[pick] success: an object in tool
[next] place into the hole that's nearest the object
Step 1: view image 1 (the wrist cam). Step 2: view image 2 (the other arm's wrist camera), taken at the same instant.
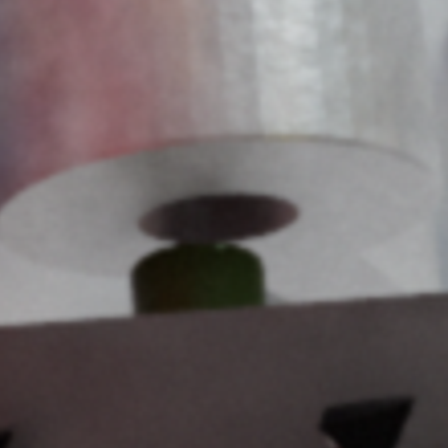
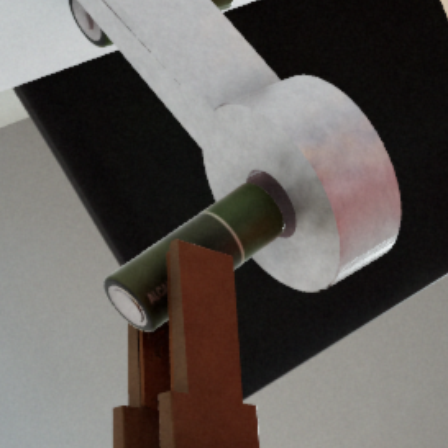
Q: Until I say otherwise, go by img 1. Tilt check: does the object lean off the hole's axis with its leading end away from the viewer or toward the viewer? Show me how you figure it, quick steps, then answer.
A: Leading end at (195, 253)
10 mm back along its center line: (202, 341)
If it were straight, that would be at (202, 344)
The difference has a component of 2.4 px toward the viewer
At about 2.14 px/mm, that's 2.4 / 2.14 = 1.1 mm
Its back end leans asin(1.1 / 10) = 6° that way, so its leading end points away from the viewer
Answer: Away

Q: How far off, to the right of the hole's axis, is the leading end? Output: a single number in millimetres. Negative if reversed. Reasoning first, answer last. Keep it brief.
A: Leading end at (195, 253), hole at (218, 219)
Gap along the axis ≈ 3.5 mm
Pushed straight in, it lands at (193, 222)
Its miss has a component of 25.6 px to the left
Scale that way ≈ 9.35 px/mm
Offset = 25.6 / 9.35 = 2.7 mm
Answer: -2.7

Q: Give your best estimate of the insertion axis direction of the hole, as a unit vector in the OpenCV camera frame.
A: [-0.09, -0.97, 0.24]

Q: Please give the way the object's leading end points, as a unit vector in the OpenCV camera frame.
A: [-0.10, -0.93, 0.35]

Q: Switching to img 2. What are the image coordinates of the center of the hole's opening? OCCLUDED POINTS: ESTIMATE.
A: (271, 204)

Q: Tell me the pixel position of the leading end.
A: (266, 206)

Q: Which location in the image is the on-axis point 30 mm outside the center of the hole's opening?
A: (184, 247)

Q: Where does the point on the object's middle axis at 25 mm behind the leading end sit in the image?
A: (201, 253)

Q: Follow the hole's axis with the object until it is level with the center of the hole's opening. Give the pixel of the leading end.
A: (276, 201)
